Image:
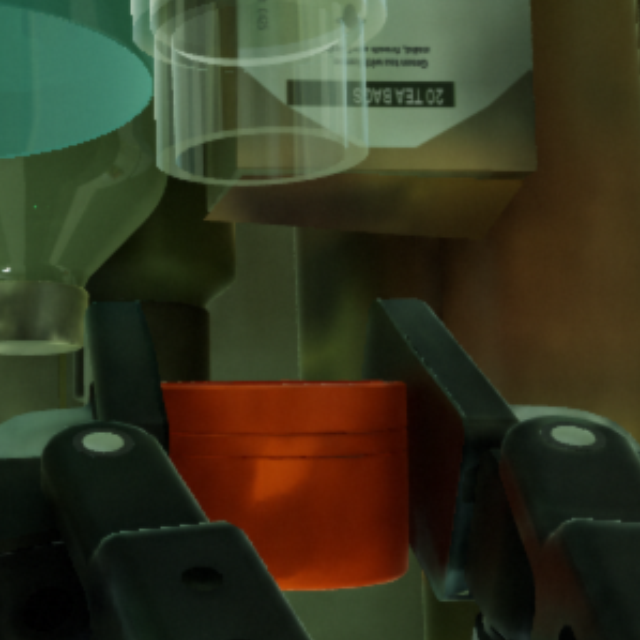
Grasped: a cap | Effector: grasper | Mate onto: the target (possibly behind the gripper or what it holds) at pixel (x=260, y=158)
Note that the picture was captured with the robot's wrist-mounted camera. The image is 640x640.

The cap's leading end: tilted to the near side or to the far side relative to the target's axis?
near side

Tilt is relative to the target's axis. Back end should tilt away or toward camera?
toward

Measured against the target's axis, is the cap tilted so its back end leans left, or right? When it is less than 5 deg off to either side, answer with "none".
none

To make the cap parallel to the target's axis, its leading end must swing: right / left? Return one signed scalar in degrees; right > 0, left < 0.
0

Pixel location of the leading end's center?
(269, 382)

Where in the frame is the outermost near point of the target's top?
(259, 127)

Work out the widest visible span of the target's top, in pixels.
211

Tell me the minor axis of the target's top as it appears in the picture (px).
57

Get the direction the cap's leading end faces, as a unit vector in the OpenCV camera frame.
[-0.01, -1.00, 0.04]

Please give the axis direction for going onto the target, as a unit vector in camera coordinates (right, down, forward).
[0.00, -0.99, 0.16]

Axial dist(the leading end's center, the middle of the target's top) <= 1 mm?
no

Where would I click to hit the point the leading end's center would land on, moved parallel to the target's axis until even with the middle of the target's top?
(262, 157)

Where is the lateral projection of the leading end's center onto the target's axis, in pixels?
(267, 382)

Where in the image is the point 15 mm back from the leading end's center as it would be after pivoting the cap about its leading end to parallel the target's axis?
(273, 507)
